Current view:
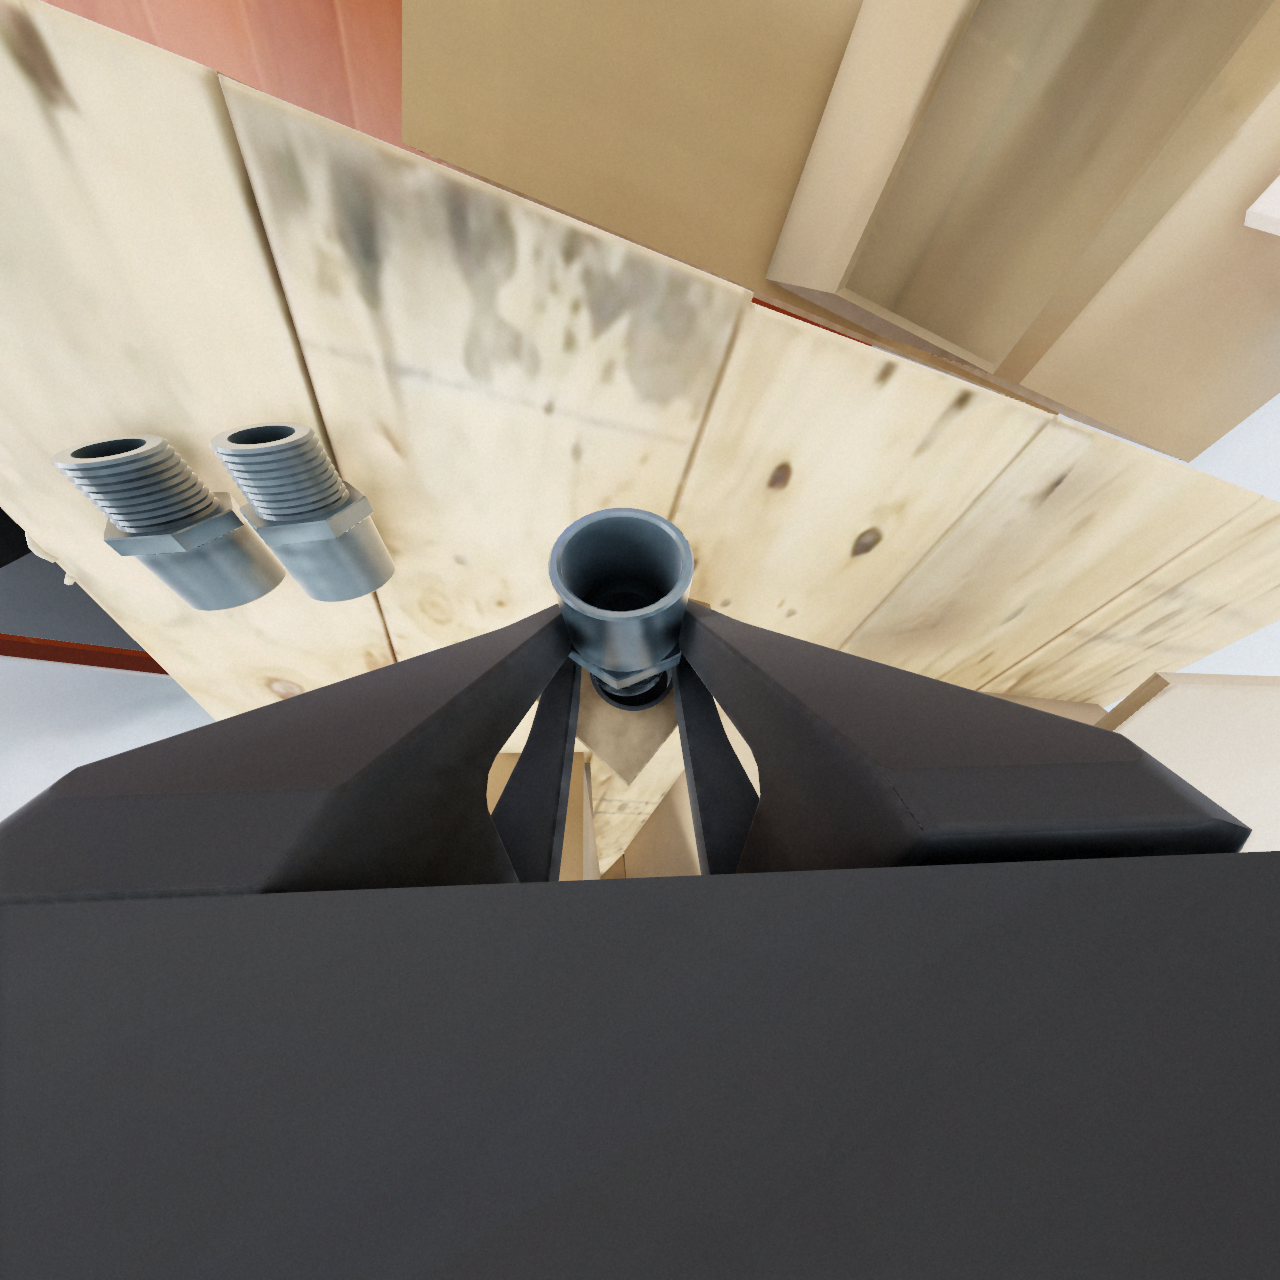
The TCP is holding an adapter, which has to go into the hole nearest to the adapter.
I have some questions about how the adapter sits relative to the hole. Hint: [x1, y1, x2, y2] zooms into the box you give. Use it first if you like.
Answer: [570, 520, 790, 740]
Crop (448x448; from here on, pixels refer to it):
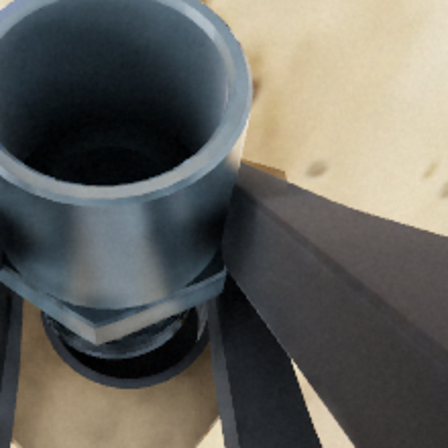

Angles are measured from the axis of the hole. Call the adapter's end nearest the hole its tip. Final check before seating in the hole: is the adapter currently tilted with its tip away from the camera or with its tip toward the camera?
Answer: It is tilted with its tip 9° toward the camera.

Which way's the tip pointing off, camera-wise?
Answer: Toward the camera.

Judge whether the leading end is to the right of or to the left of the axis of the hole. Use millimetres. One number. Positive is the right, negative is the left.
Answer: -1.8

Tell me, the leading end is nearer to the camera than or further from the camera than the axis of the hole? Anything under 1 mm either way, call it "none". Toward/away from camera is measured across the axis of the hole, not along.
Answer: none

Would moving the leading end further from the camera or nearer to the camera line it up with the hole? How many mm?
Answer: nearer, 0.1 mm

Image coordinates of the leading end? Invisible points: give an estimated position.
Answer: [116, 288]

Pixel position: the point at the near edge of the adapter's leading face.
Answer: [116, 361]

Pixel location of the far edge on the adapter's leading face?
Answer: [116, 222]

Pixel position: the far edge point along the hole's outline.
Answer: [128, 224]

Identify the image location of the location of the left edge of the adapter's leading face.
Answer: [39, 289]

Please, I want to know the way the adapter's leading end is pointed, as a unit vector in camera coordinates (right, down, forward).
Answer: [-0.01, 0.48, 0.88]

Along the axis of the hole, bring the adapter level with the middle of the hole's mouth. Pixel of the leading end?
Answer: [116, 298]

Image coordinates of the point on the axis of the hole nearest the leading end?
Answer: [129, 288]
